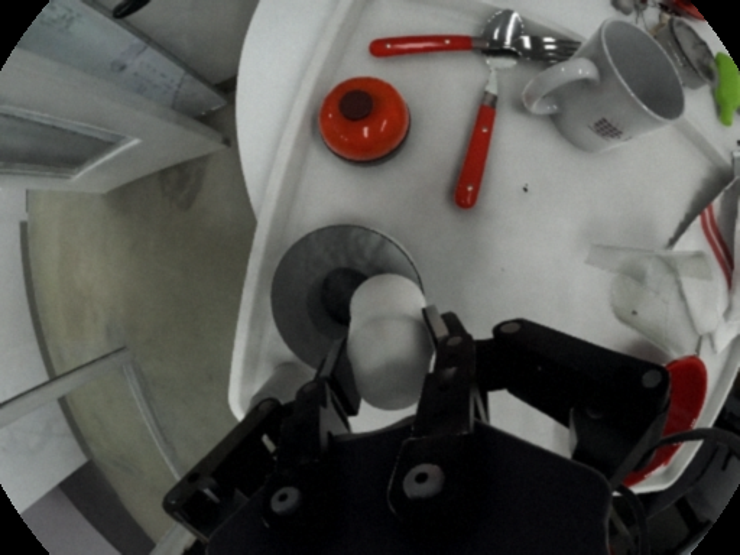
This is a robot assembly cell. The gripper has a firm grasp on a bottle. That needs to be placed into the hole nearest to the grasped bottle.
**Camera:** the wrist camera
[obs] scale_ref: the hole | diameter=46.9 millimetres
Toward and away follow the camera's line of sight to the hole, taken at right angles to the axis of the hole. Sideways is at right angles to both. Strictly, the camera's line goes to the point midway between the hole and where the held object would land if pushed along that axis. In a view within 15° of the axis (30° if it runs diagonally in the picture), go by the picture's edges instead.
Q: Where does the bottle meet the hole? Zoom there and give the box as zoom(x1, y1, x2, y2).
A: zoom(230, 200, 520, 490)
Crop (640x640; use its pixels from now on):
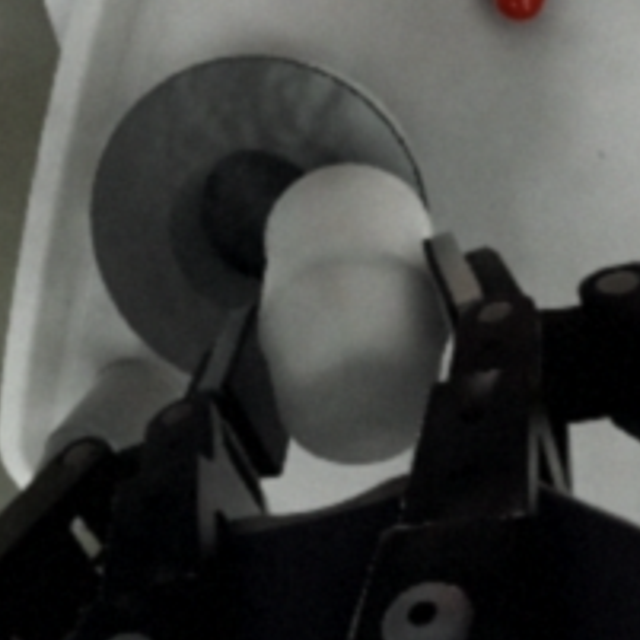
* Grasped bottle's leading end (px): (348, 241)
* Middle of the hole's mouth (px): (250, 235)
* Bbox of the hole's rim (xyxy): [169, 150, 334, 315]
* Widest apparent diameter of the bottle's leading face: 165 px
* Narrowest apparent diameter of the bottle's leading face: 149 px
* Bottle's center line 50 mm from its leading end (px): (355, 352)
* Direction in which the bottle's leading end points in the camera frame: [0.03, -0.33, 0.94]
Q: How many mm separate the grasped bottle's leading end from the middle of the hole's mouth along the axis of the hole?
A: Unclear at this size: about 0 to 19 mm. A closer look would help.
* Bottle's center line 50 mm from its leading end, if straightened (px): (330, 306)
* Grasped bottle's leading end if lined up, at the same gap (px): (246, 239)
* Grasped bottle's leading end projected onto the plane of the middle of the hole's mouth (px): (349, 236)
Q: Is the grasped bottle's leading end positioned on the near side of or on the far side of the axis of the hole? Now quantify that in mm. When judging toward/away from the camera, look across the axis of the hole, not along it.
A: Near side, 13.9 mm
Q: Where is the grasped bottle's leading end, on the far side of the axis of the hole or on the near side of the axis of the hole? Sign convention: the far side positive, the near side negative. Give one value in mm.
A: -13.9
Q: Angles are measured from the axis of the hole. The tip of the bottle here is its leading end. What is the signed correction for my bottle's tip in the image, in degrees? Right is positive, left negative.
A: 10°
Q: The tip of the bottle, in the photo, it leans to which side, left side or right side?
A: left
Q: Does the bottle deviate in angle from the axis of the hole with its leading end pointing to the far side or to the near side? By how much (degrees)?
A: Near side, 7°
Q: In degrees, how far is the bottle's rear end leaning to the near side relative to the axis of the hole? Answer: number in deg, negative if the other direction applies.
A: -7
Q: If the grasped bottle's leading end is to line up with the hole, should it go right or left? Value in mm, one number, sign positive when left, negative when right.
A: 23.5
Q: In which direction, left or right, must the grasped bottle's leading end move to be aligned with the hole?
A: Left
